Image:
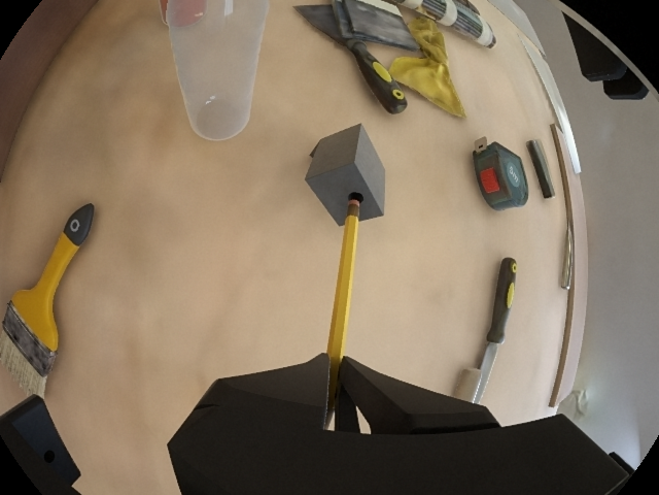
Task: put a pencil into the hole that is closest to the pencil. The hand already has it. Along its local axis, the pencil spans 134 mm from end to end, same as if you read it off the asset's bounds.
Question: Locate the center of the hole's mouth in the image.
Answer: [355, 198]

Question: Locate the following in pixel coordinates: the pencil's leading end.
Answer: [353, 203]

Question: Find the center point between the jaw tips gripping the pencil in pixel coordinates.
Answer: [332, 367]

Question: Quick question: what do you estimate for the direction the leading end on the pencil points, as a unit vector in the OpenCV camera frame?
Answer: [0.14, -0.80, 0.58]

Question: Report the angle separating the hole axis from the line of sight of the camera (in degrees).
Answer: 42

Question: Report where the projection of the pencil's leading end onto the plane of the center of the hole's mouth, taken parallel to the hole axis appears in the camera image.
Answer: [355, 195]

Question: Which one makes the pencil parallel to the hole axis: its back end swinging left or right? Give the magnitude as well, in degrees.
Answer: 2 deg left

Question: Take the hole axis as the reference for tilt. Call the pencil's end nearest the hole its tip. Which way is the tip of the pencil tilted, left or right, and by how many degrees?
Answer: Left, 2 degrees

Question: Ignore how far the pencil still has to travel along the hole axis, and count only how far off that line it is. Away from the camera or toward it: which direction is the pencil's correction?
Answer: Away from the camera.

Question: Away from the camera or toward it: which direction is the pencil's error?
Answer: Toward the camera.

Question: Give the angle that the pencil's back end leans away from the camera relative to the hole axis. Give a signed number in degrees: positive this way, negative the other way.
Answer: +1

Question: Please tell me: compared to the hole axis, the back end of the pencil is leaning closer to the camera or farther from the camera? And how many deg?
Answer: 1 deg farther
